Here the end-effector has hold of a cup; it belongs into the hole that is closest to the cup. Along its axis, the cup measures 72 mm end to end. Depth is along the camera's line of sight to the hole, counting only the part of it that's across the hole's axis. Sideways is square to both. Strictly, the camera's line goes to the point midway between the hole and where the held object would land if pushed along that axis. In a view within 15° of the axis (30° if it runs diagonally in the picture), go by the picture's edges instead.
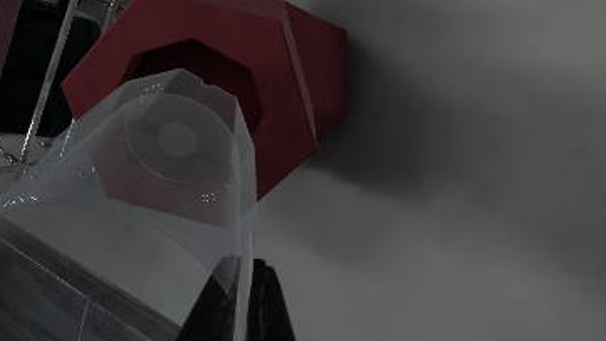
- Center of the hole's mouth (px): (187, 117)
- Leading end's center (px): (179, 135)
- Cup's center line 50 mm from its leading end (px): (129, 246)
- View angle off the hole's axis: 24°
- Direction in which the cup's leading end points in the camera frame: [0.18, -0.47, 0.86]
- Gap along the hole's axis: 15.0 mm
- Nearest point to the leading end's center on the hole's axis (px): (178, 133)
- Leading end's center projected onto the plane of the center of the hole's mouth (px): (188, 118)
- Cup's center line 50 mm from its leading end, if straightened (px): (138, 218)

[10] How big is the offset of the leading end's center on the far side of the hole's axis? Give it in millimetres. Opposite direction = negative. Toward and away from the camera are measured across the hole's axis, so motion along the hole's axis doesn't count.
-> 0.2

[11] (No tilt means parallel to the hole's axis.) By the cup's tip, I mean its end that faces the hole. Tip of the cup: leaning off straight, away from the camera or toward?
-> Toward

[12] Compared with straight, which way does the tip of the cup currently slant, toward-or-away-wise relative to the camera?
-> Toward the camera
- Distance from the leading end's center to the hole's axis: 0.6 mm
